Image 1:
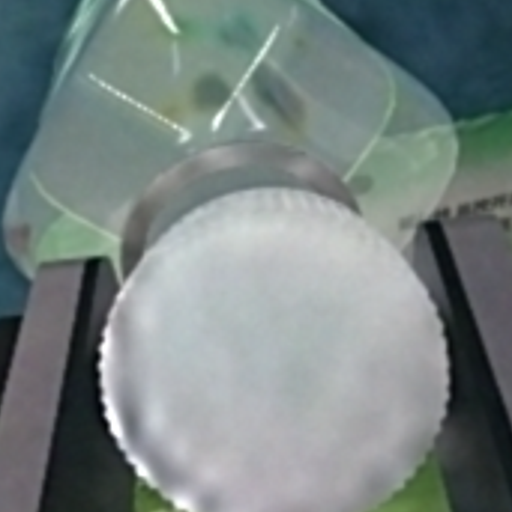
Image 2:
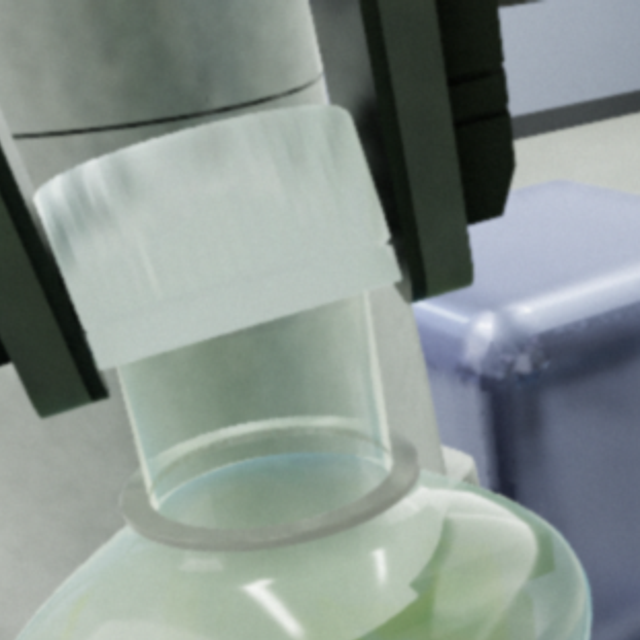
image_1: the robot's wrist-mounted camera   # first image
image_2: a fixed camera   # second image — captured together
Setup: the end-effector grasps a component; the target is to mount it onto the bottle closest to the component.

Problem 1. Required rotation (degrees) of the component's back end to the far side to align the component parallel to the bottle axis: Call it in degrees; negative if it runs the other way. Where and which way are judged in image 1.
18
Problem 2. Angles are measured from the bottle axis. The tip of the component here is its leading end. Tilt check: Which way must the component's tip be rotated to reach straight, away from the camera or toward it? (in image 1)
The tip must be rotated 18° toward the camera.
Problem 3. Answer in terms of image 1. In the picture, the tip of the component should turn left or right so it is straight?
left
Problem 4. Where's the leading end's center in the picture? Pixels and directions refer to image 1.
(269, 330)
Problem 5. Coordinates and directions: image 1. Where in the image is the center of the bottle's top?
(243, 261)
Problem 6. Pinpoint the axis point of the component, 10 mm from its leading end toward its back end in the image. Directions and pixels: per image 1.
(269, 358)
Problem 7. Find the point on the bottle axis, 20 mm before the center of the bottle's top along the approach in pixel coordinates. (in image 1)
(266, 347)
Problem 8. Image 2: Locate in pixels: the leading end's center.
(252, 325)
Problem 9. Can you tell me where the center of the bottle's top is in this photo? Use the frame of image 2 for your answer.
(271, 472)
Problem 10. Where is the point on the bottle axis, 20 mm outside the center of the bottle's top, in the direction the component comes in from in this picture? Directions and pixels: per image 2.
(236, 290)
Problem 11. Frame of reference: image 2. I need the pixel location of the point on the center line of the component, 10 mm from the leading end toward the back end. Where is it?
(218, 226)
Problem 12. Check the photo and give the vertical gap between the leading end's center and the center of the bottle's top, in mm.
16.3
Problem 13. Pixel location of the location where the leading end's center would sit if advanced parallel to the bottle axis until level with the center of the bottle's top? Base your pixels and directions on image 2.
(279, 471)
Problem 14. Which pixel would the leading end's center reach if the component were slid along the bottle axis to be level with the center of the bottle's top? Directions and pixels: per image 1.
(250, 262)
